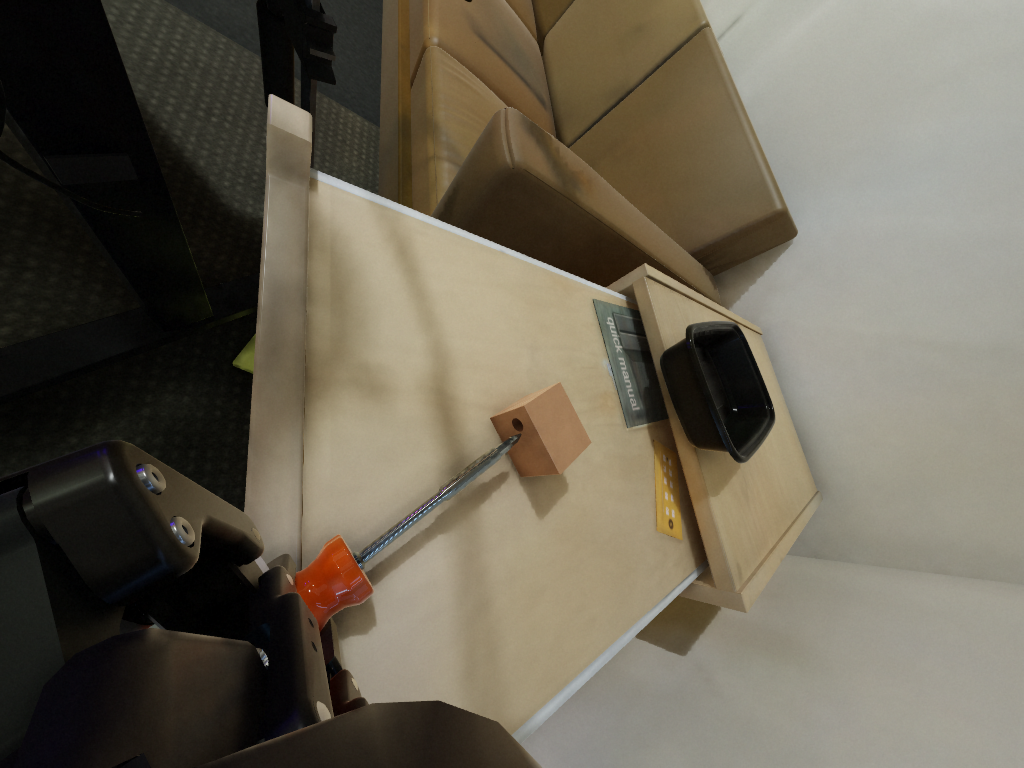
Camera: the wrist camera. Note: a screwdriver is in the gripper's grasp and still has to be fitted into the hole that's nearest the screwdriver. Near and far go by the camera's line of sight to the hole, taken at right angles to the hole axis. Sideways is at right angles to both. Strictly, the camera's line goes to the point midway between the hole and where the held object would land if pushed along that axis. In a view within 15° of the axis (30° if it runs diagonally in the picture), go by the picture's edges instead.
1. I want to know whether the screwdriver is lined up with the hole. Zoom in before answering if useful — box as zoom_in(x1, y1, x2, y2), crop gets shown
zoom_in(470, 380, 570, 480)
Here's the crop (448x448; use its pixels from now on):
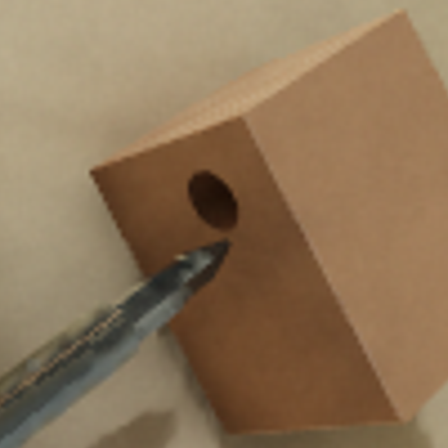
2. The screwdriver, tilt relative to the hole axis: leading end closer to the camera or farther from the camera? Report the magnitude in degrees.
Closer, 5.7 degrees
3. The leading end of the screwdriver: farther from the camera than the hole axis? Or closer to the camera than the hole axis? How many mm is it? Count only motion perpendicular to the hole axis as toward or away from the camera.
Closer, 2.8 mm
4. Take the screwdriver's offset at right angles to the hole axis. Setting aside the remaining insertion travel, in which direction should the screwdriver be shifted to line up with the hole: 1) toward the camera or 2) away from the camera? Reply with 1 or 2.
2
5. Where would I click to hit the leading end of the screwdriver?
(227, 242)
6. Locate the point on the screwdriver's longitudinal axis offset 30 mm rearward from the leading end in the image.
(73, 363)
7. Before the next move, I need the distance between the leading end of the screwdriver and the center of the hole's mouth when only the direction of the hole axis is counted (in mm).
4.4 mm
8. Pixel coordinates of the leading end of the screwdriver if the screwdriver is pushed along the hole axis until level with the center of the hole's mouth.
(247, 228)
